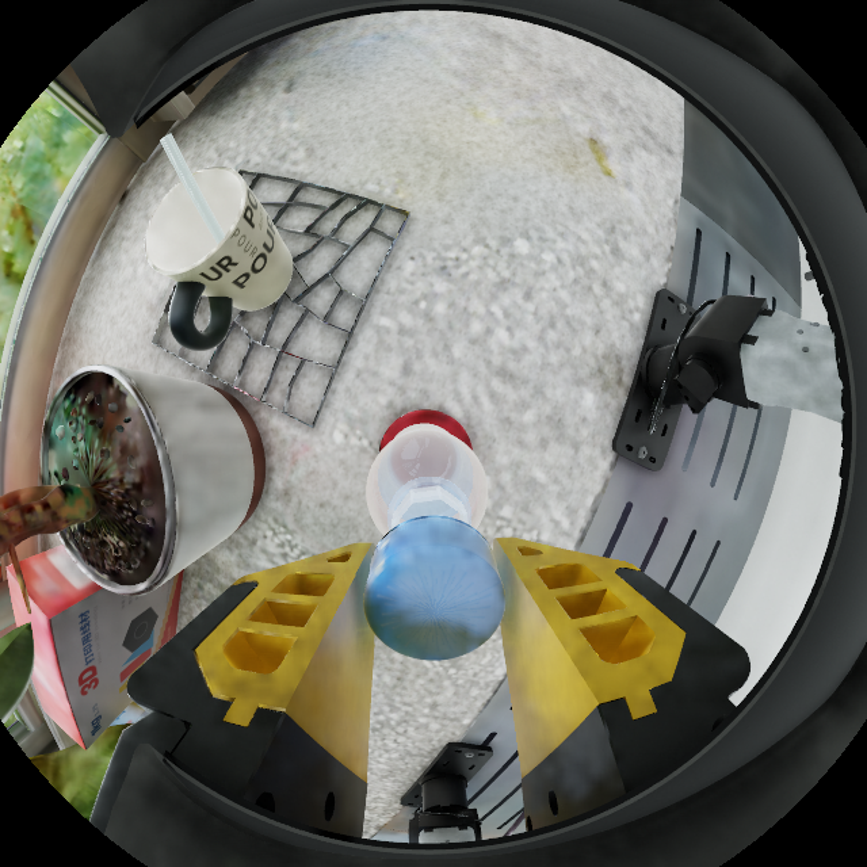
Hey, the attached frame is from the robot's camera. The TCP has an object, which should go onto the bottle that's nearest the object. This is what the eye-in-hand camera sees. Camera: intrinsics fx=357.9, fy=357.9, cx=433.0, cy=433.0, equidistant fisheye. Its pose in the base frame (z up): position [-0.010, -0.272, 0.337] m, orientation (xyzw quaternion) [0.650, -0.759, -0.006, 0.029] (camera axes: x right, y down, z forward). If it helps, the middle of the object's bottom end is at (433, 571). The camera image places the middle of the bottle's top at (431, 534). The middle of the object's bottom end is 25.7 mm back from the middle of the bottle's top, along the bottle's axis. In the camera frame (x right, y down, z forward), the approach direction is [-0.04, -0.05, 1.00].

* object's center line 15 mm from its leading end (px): (434, 602)
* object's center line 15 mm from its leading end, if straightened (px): (435, 599)
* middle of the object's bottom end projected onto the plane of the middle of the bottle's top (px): (430, 539)

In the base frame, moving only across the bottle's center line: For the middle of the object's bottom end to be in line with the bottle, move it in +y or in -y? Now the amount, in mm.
0 mm

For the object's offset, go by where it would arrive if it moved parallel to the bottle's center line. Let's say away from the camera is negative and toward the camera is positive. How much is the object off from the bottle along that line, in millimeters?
-2 mm

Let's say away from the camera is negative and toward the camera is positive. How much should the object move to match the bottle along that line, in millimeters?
+2 mm

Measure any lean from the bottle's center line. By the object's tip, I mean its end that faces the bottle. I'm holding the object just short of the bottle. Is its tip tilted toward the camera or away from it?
Toward the camera.

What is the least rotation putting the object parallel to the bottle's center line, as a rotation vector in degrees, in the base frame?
[2, 3, 0]

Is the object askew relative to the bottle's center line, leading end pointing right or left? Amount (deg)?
right, 1°

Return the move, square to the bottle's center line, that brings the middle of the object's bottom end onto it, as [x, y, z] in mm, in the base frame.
[1.7, -0.5, 0.0]

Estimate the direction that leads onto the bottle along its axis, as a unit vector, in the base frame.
[0.00, 0.00, -1.00]
